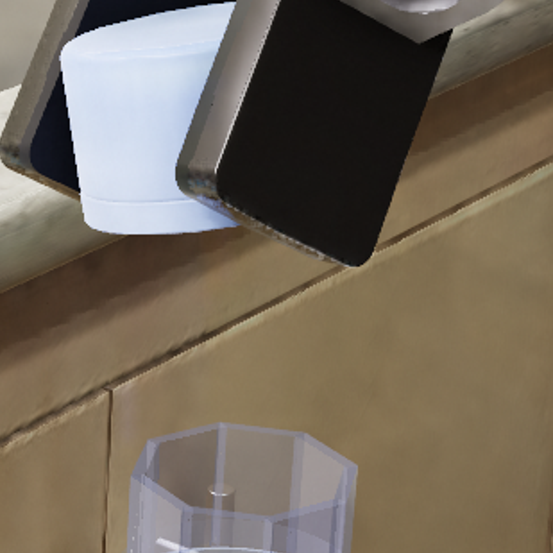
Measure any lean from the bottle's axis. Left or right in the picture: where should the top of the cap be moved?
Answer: Right

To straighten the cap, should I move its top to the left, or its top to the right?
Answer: Top to the right

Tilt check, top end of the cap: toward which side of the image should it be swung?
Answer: Right

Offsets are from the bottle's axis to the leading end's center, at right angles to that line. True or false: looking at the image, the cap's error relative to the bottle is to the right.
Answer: False

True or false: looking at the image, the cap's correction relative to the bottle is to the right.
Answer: True

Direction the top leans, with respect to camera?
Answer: Away from the camera.

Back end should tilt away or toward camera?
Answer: toward

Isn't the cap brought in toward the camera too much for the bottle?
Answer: No

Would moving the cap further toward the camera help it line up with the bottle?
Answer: Yes
